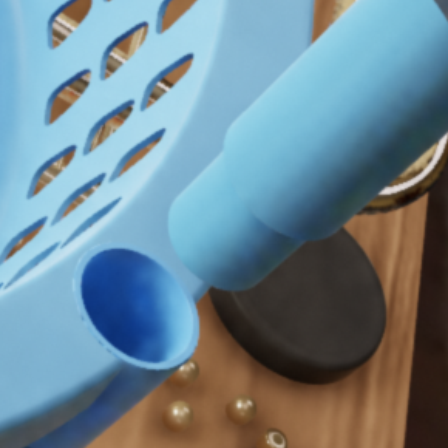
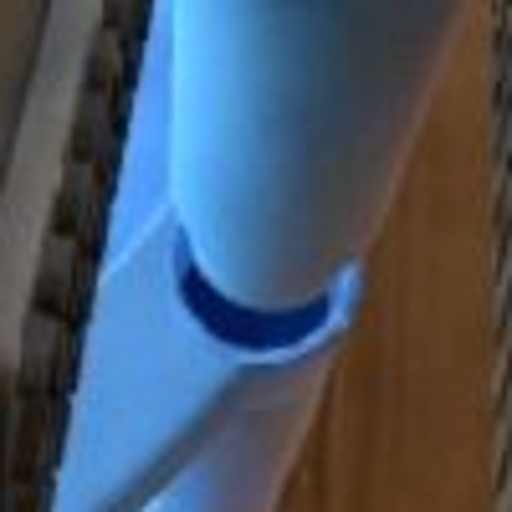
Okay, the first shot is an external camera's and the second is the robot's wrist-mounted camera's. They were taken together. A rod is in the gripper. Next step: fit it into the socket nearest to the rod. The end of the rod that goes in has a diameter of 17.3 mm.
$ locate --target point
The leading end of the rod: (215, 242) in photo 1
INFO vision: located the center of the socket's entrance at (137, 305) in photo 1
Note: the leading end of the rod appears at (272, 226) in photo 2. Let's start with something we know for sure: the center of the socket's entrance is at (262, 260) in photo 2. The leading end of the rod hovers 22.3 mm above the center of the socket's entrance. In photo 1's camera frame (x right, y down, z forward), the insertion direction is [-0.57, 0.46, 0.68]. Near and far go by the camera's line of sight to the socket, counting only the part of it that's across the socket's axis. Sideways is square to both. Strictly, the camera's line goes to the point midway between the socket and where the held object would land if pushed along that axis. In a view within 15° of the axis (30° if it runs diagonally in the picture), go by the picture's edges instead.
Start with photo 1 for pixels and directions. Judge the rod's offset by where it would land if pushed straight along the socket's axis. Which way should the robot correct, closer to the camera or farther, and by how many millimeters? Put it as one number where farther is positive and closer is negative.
+1.7 mm
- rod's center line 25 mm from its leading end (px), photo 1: (311, 152)
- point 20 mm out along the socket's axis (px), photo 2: (272, 213)
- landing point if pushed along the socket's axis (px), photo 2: (261, 278)
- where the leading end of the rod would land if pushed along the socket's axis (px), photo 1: (136, 315)

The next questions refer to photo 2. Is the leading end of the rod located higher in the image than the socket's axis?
no
